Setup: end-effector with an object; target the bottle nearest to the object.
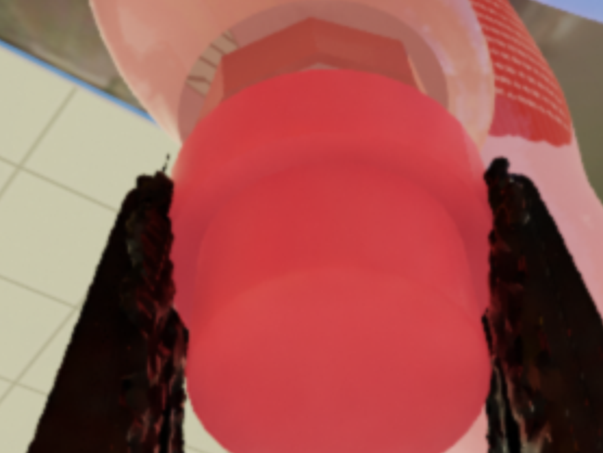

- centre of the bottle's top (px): [321, 158]
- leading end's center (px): [327, 208]
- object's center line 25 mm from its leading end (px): [337, 373]
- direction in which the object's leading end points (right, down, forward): [0.02, -0.48, 0.88]
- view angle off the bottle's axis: 39°
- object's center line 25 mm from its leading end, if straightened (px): [359, 388]
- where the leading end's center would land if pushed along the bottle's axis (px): [318, 159]
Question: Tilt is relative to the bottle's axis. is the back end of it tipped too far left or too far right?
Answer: left
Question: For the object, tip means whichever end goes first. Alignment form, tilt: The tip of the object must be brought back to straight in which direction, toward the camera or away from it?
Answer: The tip must be brought back 5° toward the camera.
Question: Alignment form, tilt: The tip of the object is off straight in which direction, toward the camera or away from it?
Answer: The tip is off straight by 5° away from the camera.
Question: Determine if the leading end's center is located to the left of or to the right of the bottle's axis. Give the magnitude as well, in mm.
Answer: left, 0.3 mm
